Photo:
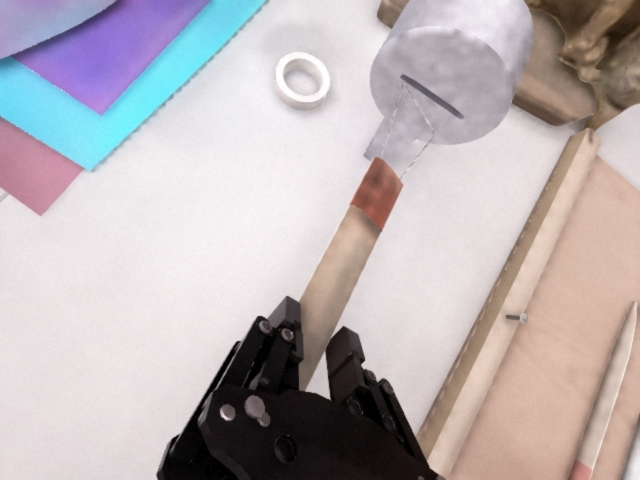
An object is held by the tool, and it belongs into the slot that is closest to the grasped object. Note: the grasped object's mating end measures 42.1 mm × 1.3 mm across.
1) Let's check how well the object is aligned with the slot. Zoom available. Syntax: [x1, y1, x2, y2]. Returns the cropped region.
[230, 20, 570, 360]
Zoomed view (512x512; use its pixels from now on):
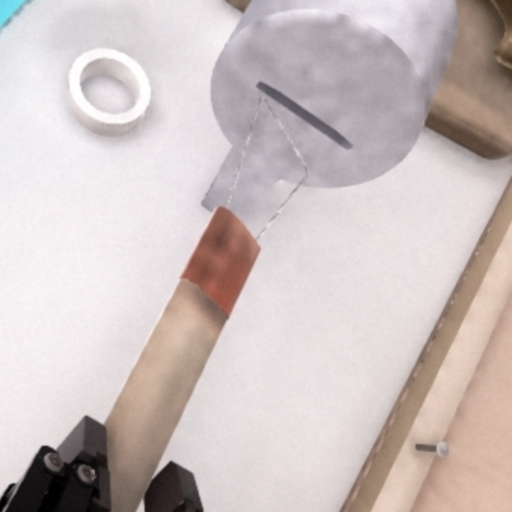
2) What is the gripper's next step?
Twist the object 29° anticlockwise, as seen from its back end. Shift the object 3 mm to the right and 9 mm toward the viewer. Then guide it straight in.
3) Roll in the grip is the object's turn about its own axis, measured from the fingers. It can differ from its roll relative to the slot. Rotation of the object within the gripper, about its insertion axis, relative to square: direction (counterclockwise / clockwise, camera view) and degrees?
clockwise, 18°
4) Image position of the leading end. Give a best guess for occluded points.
(287, 134)
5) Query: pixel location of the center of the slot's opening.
(305, 115)
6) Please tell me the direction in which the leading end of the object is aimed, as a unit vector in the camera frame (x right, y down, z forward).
[0.46, -0.85, 0.25]
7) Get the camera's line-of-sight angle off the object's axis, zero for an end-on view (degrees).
48°
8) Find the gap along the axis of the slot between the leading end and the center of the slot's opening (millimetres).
3 mm
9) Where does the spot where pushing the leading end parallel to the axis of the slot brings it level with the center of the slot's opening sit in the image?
(290, 129)
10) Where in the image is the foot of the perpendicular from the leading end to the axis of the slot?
(303, 120)
